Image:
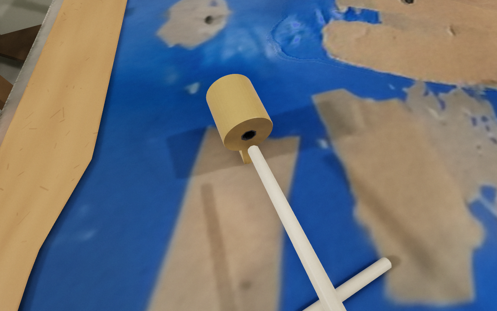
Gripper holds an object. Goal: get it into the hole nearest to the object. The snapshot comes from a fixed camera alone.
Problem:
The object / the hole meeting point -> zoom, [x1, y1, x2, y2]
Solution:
[200, 120, 300, 220]
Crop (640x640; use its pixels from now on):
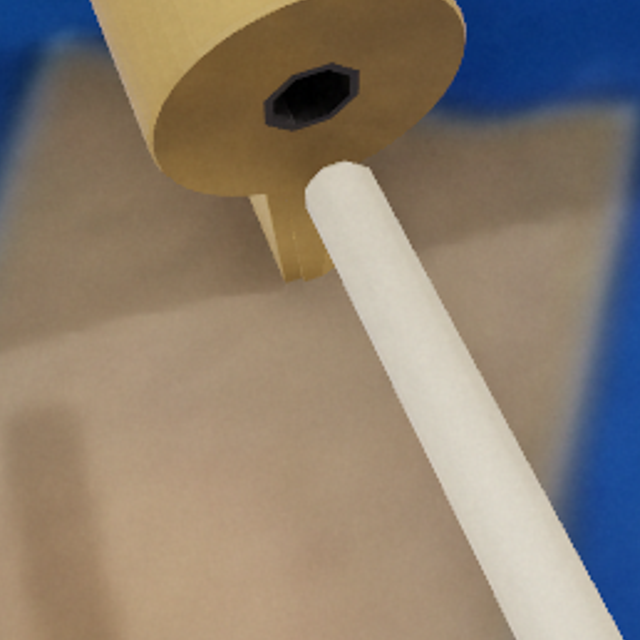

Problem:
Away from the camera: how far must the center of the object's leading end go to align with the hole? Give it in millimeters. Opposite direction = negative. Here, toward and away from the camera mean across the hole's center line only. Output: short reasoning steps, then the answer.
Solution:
Leading end at (333, 179), hole at (311, 98)
Gap along the axis ≈ 9.6 mm
Pushed straight in, it lands at (295, 95)
Its miss has a component of 8.8 px nearer to the camera
Scale that way ≈ 5.64 px/mm
Offset = 8.8 / 5.64 = 1.6 mm
Final answer: 1.6

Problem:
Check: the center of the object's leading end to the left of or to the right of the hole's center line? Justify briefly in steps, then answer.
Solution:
Leading end at (333, 179), hole at (311, 98)
Gap along the axis ≈ 9.6 mm
Pushed straight in, it lands at (295, 95)
Its miss has a component of 13.9 px to the left
Scale that way ≈ 10.87 px/mm
Offset = 13.9 / 10.87 = 1.3 mm
Final answer: left

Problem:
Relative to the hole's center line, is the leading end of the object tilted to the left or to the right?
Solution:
left

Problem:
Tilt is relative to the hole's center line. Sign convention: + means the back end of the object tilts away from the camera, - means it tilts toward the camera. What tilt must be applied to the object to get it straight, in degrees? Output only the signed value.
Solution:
+8

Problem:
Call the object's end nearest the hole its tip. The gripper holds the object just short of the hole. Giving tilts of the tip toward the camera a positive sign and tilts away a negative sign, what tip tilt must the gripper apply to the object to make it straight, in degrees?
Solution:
+8°
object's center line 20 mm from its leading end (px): (424, 357)
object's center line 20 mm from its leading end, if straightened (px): (421, 374)
